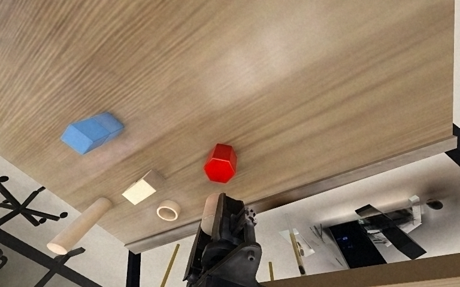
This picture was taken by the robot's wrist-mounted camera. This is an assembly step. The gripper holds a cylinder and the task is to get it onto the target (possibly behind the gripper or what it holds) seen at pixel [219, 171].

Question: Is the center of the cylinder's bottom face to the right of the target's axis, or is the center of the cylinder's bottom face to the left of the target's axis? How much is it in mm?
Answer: 8.0 mm right

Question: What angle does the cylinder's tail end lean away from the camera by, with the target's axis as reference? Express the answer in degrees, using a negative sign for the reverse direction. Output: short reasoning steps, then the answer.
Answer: Leading end at (219, 202)
10 mm back along its center line: (218, 209)
If it were straight, that would be at (217, 210)
The difference has a component of 0.5 px nearer to the camera
At about 0.65 px/mm, that's 0.5 / 0.65 = 0.8 mm
Its tail end leans asin(0.8 / 10) = 5° that way, so its leading end points further from the camera
Answer: -5

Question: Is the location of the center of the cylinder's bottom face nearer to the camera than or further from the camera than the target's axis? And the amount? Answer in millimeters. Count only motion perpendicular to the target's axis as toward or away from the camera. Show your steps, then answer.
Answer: Leading end at (219, 202), target at (219, 171)
Gap along the axis ≈ 36.2 mm
Pushed straight on, it lands at (223, 180)
Its miss has a component of 7.9 px further from the camera
Scale that way ≈ 0.6 px/mm
Offset = 7.9 / 0.6 = 13.2 mm
Answer: 13.2 mm further

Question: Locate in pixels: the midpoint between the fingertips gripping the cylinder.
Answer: (220, 209)

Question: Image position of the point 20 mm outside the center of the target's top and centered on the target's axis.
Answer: (216, 182)

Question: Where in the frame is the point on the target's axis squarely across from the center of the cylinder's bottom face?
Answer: (213, 192)
